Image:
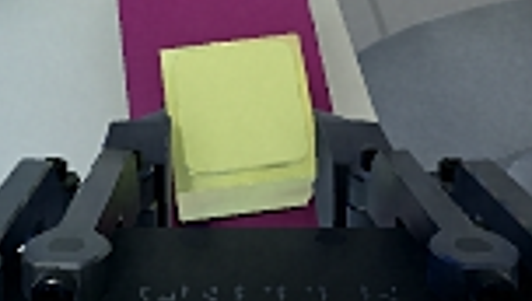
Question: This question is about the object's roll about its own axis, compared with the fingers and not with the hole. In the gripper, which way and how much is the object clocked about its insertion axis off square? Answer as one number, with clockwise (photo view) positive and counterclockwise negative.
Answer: -7.4°
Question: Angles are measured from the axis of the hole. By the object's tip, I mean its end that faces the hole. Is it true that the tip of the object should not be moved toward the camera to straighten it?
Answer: No
